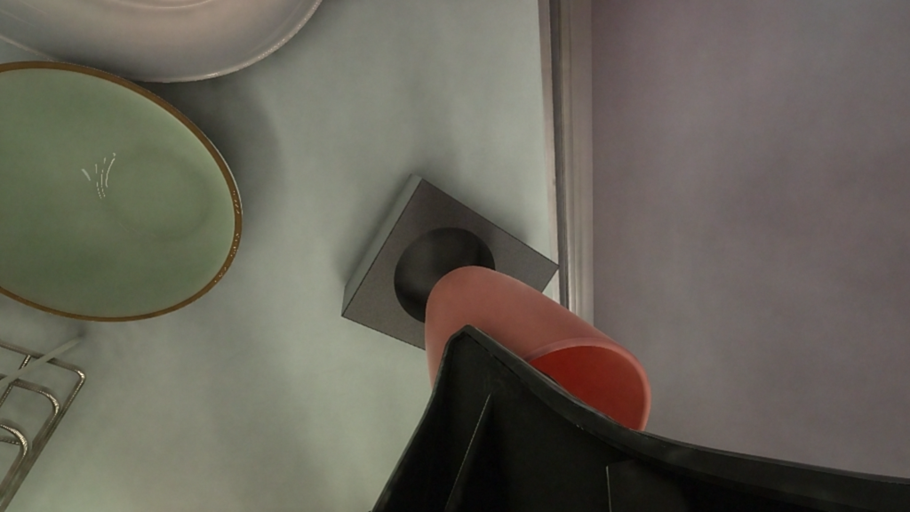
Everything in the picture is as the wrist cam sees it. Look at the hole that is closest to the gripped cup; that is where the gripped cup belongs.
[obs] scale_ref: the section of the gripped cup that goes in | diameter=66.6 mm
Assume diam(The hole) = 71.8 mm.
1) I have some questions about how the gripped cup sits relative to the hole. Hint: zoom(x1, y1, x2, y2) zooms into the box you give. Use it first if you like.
zoom(360, 160, 600, 400)
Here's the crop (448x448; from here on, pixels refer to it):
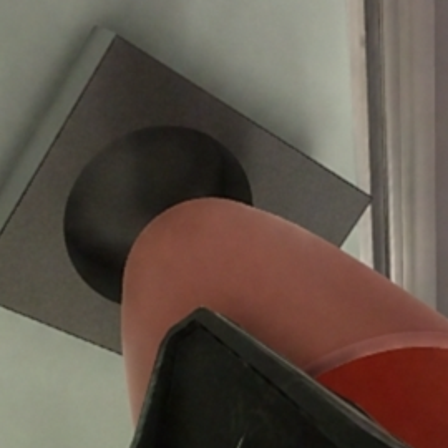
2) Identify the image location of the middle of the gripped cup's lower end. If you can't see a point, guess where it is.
(200, 269)
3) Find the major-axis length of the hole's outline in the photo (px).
196
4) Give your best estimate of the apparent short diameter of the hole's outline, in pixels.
176
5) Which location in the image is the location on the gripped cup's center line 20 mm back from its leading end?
(219, 297)
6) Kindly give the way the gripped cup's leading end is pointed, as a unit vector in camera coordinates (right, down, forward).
[-0.26, -0.30, 0.92]
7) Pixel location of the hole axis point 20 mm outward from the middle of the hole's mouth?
(176, 242)
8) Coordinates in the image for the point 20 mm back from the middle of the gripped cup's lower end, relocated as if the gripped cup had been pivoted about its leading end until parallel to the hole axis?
(219, 296)
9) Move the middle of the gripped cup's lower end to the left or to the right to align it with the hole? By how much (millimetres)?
8.4 mm left
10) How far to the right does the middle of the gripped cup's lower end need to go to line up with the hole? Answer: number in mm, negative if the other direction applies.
-8.4
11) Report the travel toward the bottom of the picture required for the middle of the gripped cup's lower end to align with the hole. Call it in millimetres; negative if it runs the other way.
-10.9
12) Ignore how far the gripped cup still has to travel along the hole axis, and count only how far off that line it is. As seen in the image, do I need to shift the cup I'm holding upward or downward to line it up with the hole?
upward
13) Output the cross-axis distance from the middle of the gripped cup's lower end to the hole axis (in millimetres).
13.7
